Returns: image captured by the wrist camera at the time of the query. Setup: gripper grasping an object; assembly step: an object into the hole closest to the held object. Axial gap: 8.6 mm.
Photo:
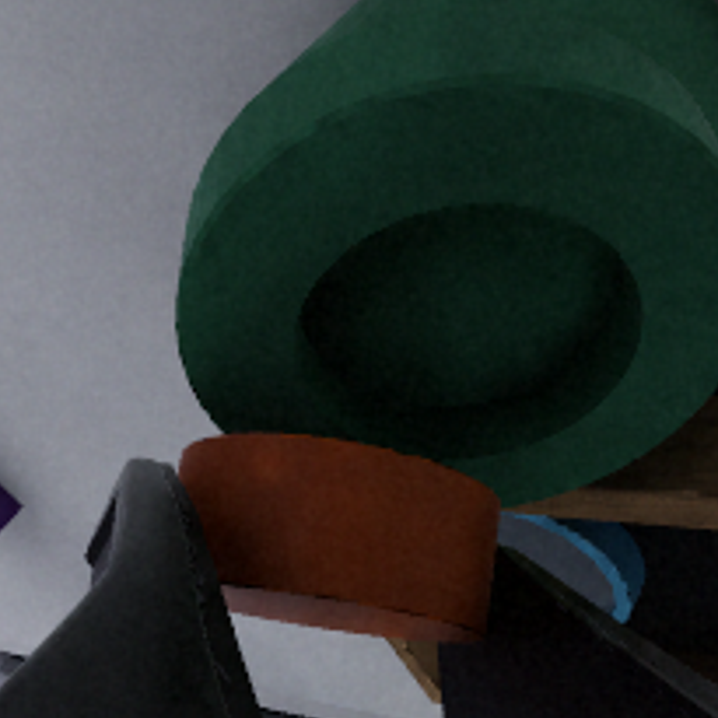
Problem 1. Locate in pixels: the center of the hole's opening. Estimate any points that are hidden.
x=467, y=350
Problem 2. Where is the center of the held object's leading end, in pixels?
x=342, y=483
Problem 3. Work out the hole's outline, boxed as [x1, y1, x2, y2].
[294, 204, 641, 459]
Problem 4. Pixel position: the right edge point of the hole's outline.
x=641, y=335
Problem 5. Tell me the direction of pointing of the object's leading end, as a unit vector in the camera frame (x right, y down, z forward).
[0.15, -0.96, 0.25]
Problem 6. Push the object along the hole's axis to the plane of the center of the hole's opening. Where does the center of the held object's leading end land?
x=340, y=426
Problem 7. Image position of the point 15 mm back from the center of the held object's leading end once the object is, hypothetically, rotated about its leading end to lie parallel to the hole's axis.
x=345, y=598
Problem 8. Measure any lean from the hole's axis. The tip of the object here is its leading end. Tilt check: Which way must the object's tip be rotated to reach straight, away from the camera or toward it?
The tip must be rotated 23° away from the camera.
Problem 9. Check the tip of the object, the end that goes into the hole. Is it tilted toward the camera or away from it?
Toward the camera
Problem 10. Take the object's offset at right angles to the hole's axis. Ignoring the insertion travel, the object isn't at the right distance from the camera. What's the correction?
Bring it closer to the camera.
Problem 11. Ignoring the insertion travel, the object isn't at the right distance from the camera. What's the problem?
It's too far from the camera.
